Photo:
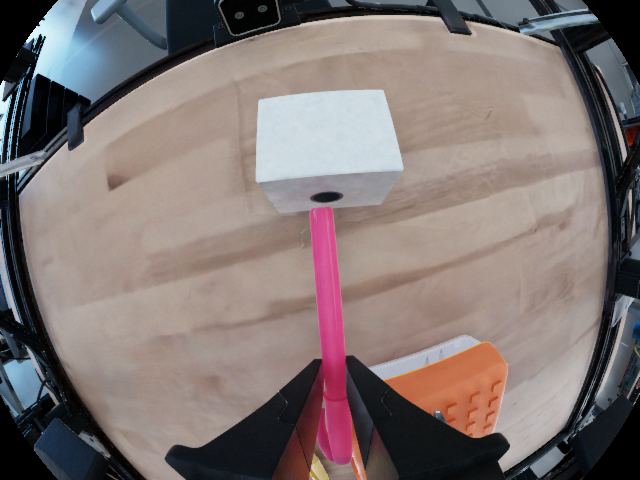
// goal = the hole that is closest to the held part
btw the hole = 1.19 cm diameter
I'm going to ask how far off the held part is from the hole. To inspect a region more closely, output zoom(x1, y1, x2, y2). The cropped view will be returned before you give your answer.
zoom(220, 130, 390, 300)
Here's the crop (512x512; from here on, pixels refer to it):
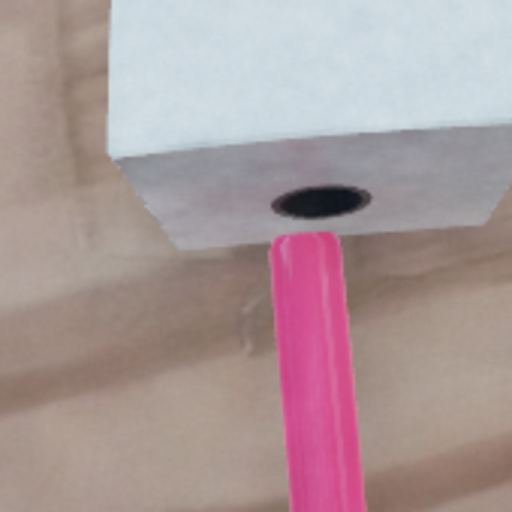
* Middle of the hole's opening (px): [321, 203]
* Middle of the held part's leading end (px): [303, 235]
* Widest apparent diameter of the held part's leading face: 72 px
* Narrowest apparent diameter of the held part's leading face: 8 px
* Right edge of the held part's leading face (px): [339, 232]
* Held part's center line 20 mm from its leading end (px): [317, 385]
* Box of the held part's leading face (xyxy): [268, 230, 339, 240]
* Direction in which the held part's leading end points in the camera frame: [-0.09, -1.00, -0.02]
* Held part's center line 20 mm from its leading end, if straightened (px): [316, 385]
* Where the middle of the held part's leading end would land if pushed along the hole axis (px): [299, 190]
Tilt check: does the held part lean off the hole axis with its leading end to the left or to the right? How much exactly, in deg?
0 degrees
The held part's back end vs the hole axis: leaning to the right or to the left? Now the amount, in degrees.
0 degrees
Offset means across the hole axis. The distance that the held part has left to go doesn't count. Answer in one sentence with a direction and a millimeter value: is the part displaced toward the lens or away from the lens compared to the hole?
It is displaced 6 mm toward the lens.
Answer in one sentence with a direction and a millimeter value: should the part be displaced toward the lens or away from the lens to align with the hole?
It should be displaced 6 mm away from the lens.
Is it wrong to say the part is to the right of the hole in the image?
Yes
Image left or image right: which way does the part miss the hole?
Image left
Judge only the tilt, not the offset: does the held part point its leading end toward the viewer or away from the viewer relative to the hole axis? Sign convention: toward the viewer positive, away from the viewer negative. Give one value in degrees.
11
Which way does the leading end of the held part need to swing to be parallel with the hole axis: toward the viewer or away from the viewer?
Away
